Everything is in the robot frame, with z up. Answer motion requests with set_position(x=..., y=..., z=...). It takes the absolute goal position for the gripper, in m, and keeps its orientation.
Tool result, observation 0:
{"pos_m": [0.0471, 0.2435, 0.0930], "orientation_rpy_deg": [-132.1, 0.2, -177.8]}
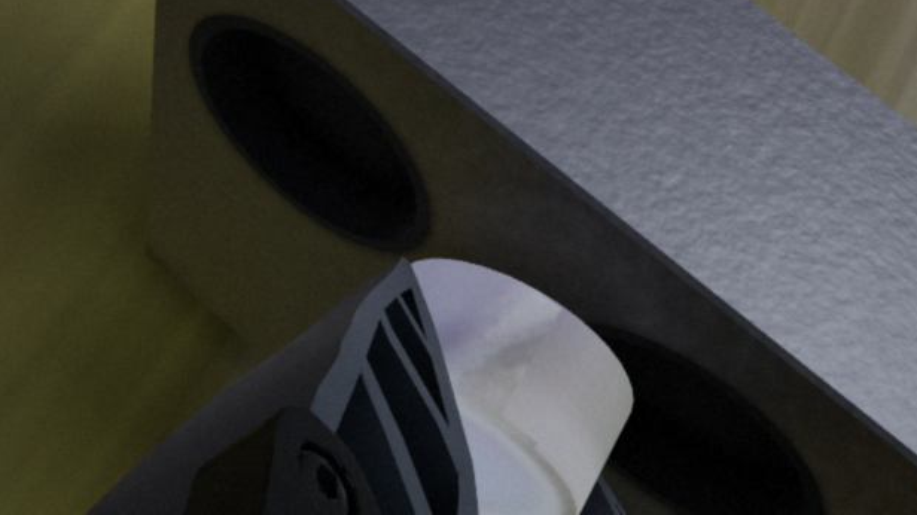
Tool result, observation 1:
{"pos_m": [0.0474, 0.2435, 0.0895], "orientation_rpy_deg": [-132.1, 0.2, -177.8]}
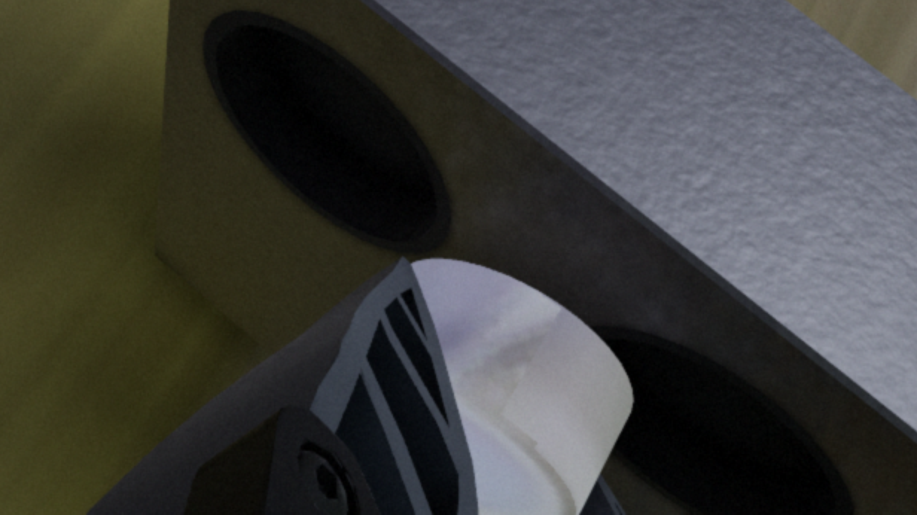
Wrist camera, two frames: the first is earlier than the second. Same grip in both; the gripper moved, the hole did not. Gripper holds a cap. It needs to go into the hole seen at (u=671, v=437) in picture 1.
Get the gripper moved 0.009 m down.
set_position(x=0.0474, y=0.2435, z=0.0805)
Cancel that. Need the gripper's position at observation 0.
[0.0471, 0.2435, 0.0930]
